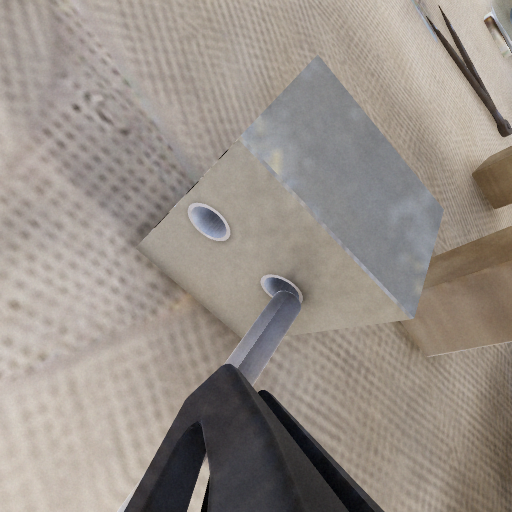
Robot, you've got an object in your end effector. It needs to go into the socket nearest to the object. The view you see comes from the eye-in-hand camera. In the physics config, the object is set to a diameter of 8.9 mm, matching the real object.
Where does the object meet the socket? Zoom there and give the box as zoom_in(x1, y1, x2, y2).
zoom_in(200, 240, 370, 410)
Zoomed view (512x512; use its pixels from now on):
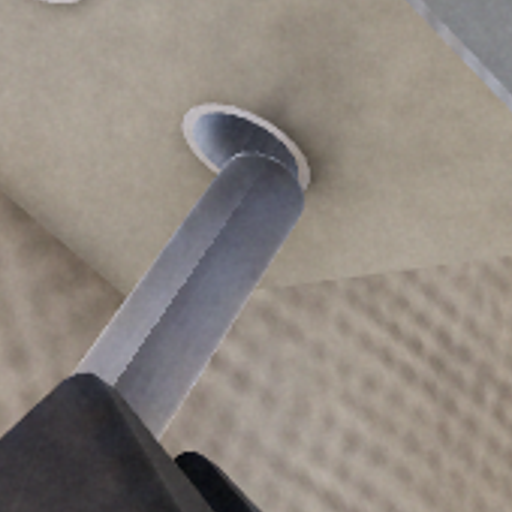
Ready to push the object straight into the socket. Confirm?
No. Tilt the object's tail end 4.9° right and 4.8° away from the camera, pivoting on its leading end. Shift the object 3 mm left. Then push it straight in.
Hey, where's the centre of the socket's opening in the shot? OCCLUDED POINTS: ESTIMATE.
(244, 151)
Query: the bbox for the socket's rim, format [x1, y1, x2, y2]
[192, 112, 298, 189]
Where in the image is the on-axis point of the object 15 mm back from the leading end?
(194, 290)
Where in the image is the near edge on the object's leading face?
(284, 155)
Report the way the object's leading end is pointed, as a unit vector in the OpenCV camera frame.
[0.52, -0.61, 0.60]
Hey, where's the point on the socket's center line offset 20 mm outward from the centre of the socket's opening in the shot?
(149, 320)
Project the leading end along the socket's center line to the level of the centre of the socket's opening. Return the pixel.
(274, 170)
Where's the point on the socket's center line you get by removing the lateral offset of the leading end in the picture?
(240, 159)
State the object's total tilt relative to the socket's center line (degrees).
6.9
